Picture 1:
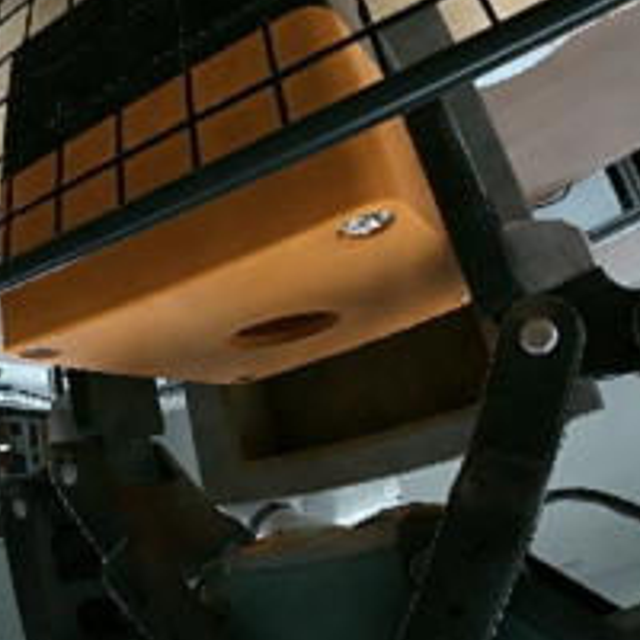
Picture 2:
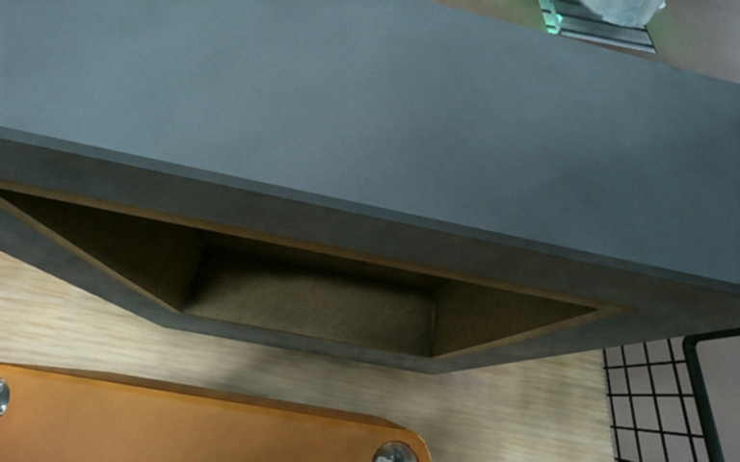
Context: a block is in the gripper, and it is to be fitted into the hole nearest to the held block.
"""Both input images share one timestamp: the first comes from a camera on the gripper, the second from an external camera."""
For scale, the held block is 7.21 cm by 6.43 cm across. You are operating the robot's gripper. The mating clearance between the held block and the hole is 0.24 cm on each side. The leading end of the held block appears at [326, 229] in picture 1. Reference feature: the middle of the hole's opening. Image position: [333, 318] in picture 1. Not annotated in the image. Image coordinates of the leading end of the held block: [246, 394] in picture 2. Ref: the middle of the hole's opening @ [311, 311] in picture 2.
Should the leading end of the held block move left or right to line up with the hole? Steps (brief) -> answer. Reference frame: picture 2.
Leading end at [246, 394], hole at [311, 311]
Gap along the axis ≈ 17.7 mm
Pushed straight in, it lands at [267, 319]
Its miss has a component of 40.5 px left
Scale that way ≈ 4.36 px/mm
Offset = 40.5 / 4.36 = 9.3 mm
So: right

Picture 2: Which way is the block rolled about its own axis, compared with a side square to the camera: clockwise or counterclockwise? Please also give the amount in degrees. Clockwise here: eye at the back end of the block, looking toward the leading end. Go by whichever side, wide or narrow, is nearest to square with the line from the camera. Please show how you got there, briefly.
Across its leading end, its midline runs from [95, 369] to [390, 417]
Square to the camera, that would run from [82, 368] to [383, 416]
So it's rolled about 10° counterclockwise
So: counterclockwise, 10°

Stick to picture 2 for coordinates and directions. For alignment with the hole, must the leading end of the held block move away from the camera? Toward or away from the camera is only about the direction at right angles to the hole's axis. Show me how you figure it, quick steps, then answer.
Picture 2: leading end at [246, 394], hole at [311, 311]
Picture 1: leading end at [326, 229], hole at [333, 318]
Let g be the gap along the axis, d the offset away from picture 2's camera, and s the offset to the right in picture 2
s ≈ -9.3 mm
In picture 2 it looks 21.3 mm out along the axis: 0.98 g + 0.2 d + 0.01 s = 21.3
In picture 1 it looks -22.1 mm across the axis (down is positive): -0.9 d + 0.44 s = -22.1
Solving: g = 17.7 mm, d = 20.0 mm
So: no

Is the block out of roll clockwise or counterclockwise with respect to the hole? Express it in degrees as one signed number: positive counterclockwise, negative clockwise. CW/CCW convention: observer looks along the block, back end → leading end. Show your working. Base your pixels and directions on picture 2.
Across its leading end, its midline runs from [95, 369] to [390, 417]
Matched to the hole, that would run from [92, 369] to [389, 417]
So it's rolled about 2° counterclockwise
So: 2
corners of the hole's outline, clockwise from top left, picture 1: [204, 251], [423, 160], [503, 394], [243, 462]
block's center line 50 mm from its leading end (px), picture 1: [216, 163]
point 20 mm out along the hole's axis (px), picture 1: [301, 310]
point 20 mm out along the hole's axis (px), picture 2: [287, 417]
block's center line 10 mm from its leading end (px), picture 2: [232, 443]
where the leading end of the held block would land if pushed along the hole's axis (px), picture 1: [352, 243]
